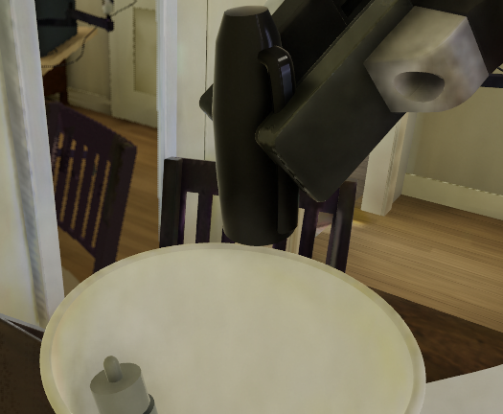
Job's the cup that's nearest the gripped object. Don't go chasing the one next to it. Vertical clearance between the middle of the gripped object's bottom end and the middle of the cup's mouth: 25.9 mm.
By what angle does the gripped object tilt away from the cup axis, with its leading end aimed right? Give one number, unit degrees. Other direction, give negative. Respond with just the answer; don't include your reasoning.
+6
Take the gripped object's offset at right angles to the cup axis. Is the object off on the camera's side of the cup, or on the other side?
the other side
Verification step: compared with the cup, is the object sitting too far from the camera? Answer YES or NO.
YES
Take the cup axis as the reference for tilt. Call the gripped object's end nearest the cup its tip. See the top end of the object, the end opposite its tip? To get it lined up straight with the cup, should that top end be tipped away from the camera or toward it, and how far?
Away from the camera, 6 degrees.
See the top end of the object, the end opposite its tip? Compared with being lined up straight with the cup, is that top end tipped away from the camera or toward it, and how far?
Toward the camera, 6 degrees.
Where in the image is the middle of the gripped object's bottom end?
(259, 225)
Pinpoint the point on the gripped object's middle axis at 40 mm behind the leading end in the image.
(249, 57)
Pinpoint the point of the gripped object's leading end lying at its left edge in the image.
(222, 226)
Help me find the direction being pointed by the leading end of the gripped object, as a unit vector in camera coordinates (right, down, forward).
[0.11, 0.85, 0.51]
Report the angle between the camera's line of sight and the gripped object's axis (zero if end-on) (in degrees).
57°
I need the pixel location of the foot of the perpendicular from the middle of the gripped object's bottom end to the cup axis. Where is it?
(232, 239)
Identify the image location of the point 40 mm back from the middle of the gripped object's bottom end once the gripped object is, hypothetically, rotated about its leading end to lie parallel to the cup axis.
(270, 51)
